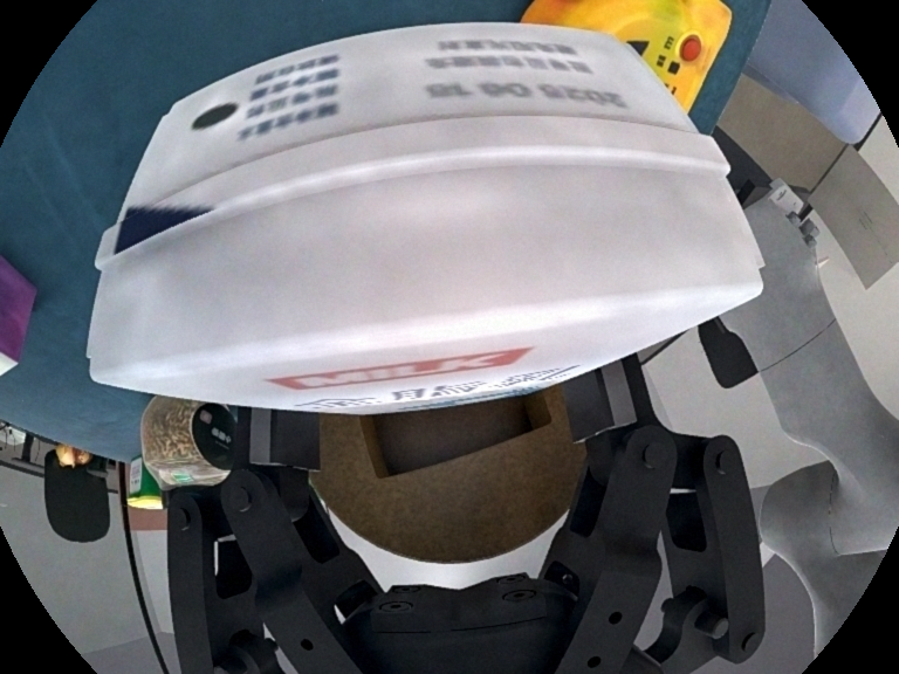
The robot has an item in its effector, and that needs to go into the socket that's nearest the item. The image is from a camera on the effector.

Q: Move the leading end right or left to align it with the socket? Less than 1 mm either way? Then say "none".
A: Right

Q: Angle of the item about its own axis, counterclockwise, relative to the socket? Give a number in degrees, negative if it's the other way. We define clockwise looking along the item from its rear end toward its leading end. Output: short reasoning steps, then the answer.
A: Across its leading end, its midline runs from (357, 363) to (519, 343)
Matched to the socket, that would run from (359, 378) to (516, 329)
So it's rolled about 11° clockwise
Answer: -11

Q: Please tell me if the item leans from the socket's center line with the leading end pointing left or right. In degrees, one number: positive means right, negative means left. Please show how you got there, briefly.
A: Leading end at (438, 353)
50 mm back along its center line: (426, 314)
If it were straight, that would be at (431, 275)
The difference has a component of 6.4 px left
At about 4.15 px/mm, that's 6.4 / 4.15 = 1.5 mm
Its rear end leans asin(1.5 / 50) = 2° that way, so its leading end points right
Answer: 2

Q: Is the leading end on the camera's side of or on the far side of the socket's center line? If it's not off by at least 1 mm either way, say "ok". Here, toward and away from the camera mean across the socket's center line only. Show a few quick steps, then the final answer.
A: Leading end at (438, 353), socket at (449, 397)
Gap along the axis ≈ 5.3 mm
Pushed straight in, it lands at (438, 359)
Its miss has a component of 38.5 px away from the camera
Scale that way ≈ 2.45 px/mm
Offset = 38.5 / 2.45 = 15.7 mm
Answer: Far side

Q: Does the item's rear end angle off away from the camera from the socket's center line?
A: No

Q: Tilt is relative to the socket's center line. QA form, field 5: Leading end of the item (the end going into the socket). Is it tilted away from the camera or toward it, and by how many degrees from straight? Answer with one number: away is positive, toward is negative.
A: 12°
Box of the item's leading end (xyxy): [354, 294, 527, 415]
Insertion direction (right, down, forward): [0.00, 0.43, 0.90]
